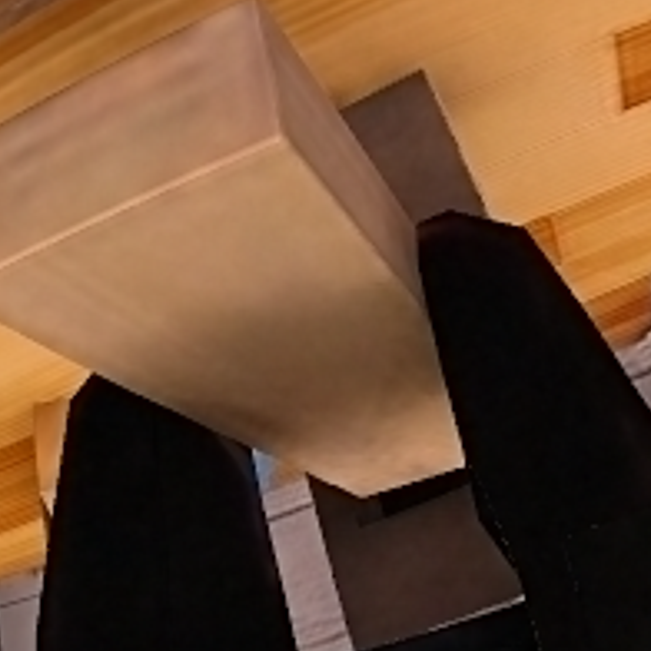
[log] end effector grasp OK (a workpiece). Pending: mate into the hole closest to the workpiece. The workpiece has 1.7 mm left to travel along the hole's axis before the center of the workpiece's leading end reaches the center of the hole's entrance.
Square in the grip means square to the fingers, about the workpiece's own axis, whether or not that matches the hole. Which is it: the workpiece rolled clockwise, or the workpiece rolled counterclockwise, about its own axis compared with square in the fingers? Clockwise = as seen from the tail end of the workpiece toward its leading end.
clockwise

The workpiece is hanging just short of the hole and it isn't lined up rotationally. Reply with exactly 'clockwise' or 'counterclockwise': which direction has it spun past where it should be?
clockwise

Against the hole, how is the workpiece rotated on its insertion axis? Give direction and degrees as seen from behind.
Clockwise 5°

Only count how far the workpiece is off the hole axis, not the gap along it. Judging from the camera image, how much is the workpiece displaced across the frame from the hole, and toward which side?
1.7 mm toward the right

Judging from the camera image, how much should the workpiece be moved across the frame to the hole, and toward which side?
1.7 mm toward the left

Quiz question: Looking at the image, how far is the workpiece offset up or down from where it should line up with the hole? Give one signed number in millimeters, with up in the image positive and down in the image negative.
+2.4 mm

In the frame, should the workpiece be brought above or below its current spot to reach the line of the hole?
Below

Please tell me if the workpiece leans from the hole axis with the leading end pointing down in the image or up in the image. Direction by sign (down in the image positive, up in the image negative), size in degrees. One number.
-4

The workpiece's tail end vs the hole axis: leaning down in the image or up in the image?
down

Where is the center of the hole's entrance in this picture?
[427, 450]

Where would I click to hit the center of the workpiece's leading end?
[433, 432]

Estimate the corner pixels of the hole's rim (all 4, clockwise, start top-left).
[334, 441], [496, 370], [529, 458], [358, 528]

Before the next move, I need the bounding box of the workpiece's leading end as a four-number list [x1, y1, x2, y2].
[343, 364, 530, 498]

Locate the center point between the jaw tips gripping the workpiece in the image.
[314, 327]

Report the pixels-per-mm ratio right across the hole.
5.8

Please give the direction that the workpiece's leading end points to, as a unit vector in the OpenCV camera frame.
[0.30, 0.34, 0.89]
